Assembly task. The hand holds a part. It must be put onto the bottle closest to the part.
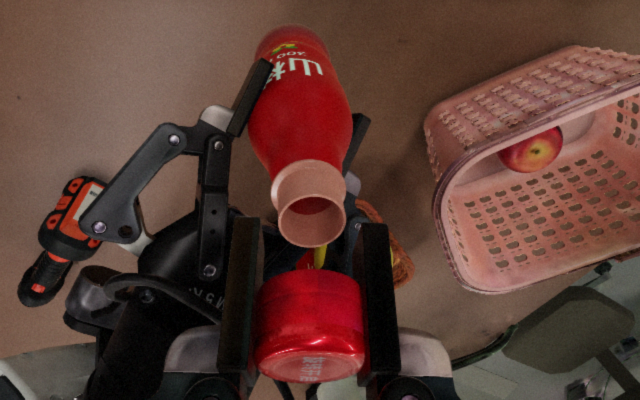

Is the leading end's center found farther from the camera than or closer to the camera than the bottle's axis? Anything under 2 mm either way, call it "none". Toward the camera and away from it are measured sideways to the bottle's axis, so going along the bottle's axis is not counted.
Closer
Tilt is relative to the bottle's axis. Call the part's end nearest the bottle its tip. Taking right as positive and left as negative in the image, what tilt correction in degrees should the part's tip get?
-4°
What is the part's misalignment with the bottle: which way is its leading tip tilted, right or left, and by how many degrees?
Right, 4 degrees
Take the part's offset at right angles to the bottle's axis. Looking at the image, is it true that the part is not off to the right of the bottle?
Yes
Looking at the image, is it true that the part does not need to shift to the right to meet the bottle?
No
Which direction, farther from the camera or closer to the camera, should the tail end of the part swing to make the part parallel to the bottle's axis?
Closer
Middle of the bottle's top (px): (312, 222)
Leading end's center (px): (310, 295)
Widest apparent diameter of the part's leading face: 106 px
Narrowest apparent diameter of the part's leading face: 49 px
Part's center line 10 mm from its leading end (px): (310, 331)
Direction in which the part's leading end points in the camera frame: [-0.03, -0.77, 0.64]
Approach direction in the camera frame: [-0.08, -0.59, 0.81]
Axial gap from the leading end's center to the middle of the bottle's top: 35 mm
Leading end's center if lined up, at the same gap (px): (321, 304)
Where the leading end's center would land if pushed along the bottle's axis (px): (303, 213)
